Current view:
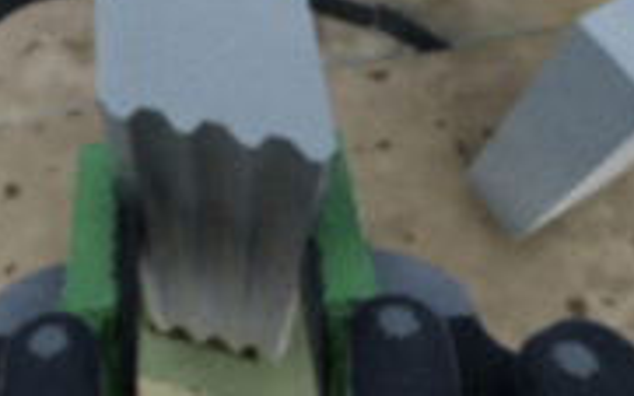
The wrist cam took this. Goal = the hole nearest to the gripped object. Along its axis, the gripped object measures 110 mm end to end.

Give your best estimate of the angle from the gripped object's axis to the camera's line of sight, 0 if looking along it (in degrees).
15
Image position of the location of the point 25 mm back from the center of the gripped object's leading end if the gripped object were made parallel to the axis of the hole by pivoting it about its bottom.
(206, 247)
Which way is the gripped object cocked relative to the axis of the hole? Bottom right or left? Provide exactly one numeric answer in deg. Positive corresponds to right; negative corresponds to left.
-1
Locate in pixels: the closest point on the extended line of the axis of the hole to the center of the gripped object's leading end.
(192, 257)
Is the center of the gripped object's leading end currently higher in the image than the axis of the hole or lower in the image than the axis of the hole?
Lower
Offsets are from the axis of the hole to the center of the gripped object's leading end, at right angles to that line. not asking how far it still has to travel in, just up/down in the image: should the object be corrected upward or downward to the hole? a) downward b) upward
b
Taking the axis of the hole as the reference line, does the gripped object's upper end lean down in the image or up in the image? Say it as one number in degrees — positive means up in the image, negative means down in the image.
4
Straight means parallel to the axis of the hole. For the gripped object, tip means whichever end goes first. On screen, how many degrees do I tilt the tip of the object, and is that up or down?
4°, up
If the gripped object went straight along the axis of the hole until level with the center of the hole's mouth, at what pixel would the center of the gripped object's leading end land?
(210, 290)
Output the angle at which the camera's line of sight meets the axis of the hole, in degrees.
11
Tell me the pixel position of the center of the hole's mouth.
(194, 275)
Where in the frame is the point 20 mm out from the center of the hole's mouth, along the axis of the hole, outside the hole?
(192, 256)
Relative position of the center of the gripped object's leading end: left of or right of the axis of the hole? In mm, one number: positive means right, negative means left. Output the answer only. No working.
4
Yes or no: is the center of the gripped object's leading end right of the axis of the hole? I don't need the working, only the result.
Yes
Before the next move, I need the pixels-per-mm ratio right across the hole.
4.2
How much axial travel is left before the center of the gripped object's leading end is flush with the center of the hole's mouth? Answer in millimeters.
Can't tell exactly from nearly end-on: roughly 9 to 34 mm. A side view would help.
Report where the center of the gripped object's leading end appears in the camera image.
(209, 273)
